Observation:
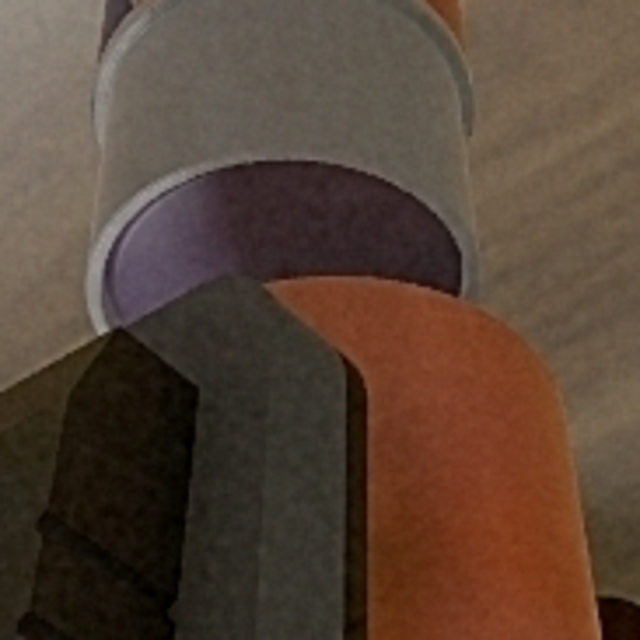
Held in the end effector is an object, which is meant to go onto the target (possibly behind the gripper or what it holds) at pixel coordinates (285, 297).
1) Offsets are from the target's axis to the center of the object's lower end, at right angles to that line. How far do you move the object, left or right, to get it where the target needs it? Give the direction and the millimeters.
3 mm left

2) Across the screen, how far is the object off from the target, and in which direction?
3 mm to the right

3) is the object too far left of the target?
no

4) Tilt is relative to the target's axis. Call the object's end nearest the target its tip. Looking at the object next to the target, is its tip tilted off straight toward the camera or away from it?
Its tip is tilted off away from the camera.
